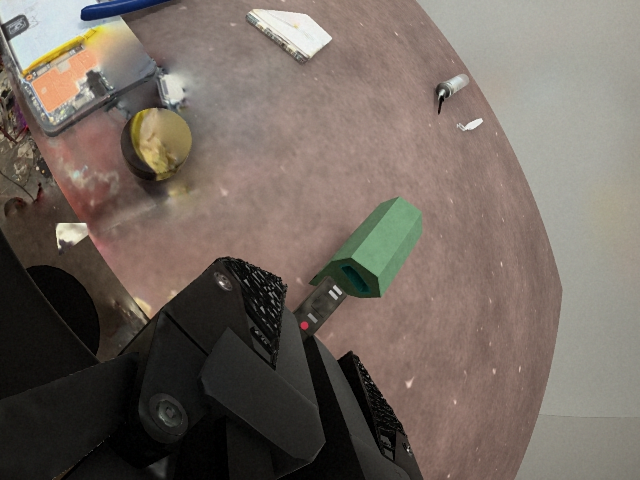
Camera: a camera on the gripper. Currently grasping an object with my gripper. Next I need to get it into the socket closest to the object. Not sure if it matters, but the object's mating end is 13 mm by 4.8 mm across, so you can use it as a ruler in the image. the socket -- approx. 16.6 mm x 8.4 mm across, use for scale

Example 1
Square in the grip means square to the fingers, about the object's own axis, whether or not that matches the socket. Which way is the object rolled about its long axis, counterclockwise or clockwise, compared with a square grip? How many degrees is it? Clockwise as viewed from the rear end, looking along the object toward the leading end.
Counterclockwise, 2.2°

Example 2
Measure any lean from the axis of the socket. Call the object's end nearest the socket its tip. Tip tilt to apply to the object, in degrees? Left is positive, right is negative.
+2.6°

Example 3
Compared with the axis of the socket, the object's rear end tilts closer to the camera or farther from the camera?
Farther

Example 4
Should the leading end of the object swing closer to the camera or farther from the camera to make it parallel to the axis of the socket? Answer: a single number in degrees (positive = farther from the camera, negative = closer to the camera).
7.4

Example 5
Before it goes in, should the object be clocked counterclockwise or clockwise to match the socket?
clockwise

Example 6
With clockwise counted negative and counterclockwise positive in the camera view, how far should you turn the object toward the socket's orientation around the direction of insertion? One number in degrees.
-8.8°

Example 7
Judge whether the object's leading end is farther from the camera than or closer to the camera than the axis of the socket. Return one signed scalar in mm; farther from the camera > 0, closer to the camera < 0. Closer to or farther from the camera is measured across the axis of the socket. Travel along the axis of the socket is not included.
-1.9

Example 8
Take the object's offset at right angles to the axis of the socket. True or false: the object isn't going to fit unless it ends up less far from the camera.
False

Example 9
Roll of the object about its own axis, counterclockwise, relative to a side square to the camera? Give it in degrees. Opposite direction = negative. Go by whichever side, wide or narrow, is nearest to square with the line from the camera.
-16.2
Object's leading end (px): (337, 285)
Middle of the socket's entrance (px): (356, 279)
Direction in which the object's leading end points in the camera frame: [0.64, -0.65, 0.41]
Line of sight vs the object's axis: 69.9°
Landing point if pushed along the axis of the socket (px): (348, 271)
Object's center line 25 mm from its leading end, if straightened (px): (303, 326)
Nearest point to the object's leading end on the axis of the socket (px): (344, 293)
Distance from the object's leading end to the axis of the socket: 5.5 mm
